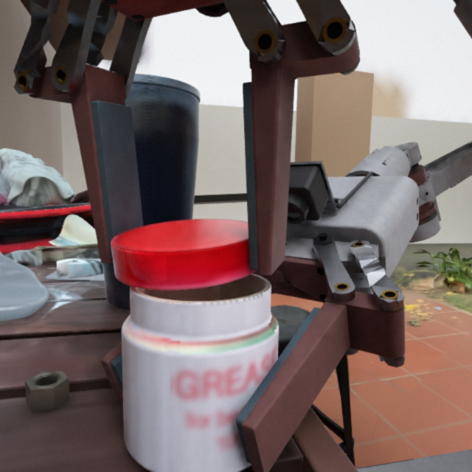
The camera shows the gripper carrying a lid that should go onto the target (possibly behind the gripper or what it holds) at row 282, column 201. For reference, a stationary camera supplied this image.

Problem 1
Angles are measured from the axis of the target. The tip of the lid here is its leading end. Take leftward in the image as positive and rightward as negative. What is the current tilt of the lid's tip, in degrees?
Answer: -5°

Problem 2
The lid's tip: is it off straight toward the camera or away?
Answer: Away, by 6°.

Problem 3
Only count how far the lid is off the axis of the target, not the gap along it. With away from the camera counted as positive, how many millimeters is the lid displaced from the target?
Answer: 7 mm

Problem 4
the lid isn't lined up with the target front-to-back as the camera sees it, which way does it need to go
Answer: forward, toward the camera

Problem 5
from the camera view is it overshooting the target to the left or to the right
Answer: to the left

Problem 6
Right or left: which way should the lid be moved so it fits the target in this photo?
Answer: right
